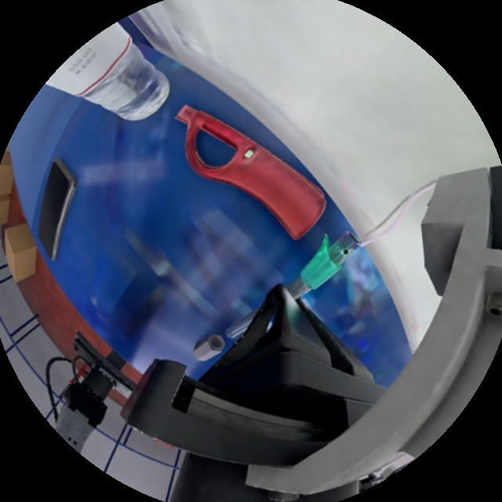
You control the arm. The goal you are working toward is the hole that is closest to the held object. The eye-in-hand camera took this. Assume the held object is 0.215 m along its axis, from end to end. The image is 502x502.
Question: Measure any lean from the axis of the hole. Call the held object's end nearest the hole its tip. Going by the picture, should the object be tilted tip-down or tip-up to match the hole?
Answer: tip-down
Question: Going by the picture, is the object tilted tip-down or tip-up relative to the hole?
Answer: tip-up
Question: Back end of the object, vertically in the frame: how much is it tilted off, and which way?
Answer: 2°, down
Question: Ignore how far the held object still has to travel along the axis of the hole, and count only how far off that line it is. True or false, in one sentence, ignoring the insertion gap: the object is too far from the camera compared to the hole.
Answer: True, it is too far from the camera.
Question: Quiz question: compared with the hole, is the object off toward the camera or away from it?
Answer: Away from it
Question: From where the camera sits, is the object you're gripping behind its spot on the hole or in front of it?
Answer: Behind
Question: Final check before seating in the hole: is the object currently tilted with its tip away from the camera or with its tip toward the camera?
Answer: It is tilted with its tip 2° away from the camera.
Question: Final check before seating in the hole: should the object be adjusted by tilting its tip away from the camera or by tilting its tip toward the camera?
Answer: It should be adjusted by tilting its tip 2° toward the camera.
